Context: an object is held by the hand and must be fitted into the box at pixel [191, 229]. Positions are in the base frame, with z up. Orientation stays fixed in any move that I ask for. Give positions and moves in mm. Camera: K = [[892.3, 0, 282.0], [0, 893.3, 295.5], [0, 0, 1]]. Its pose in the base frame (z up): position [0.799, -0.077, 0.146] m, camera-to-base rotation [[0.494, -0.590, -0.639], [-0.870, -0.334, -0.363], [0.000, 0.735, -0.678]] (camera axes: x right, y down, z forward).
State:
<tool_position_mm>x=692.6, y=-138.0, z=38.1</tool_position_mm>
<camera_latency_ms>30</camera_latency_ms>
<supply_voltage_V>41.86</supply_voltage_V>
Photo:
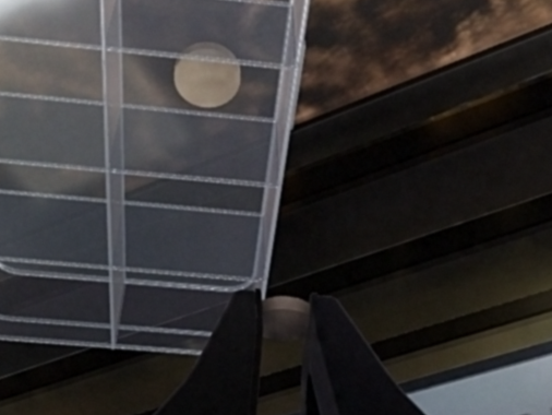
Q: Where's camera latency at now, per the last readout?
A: 30 ms

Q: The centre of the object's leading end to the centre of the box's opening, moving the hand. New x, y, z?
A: x=688.0, y=-120.5, z=22.4

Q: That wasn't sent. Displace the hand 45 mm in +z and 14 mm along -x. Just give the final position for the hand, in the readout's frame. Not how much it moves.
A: x=678.6, y=-138.0, z=83.1
